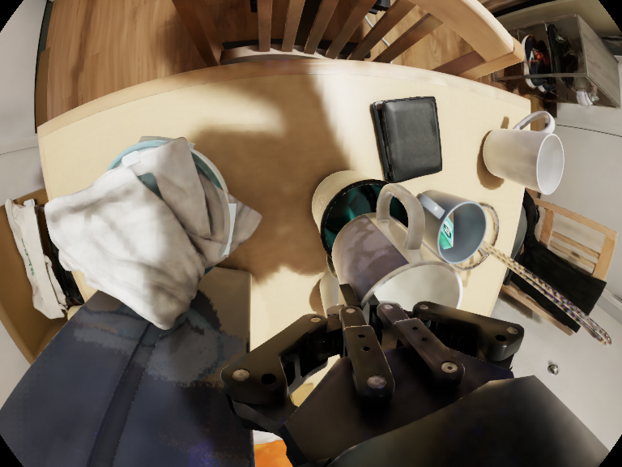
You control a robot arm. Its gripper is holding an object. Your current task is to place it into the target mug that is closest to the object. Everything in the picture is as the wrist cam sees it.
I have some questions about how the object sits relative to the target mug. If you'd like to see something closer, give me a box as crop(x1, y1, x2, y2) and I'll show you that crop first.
crop(250, 130, 440, 320)
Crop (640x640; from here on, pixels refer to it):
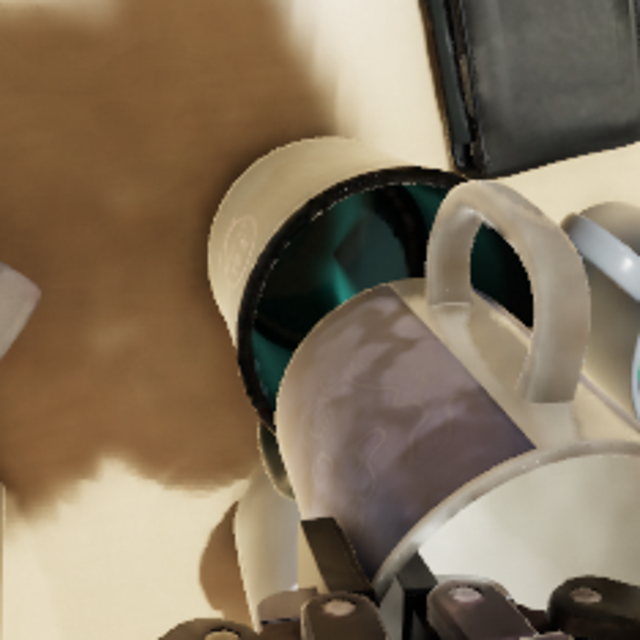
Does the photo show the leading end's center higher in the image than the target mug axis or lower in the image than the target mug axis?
Lower
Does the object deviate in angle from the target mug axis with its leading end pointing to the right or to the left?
Right
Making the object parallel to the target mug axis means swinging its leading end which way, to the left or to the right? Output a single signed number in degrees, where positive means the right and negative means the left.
-3
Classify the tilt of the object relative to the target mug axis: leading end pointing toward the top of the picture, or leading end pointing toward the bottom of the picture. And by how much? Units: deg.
1 deg up
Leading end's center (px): (408, 405)
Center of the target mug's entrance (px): (402, 332)
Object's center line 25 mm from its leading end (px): (437, 449)
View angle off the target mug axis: 30 deg
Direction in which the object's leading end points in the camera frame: [-0.09, -0.38, 0.92]
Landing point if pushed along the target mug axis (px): (370, 359)
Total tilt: 3 deg
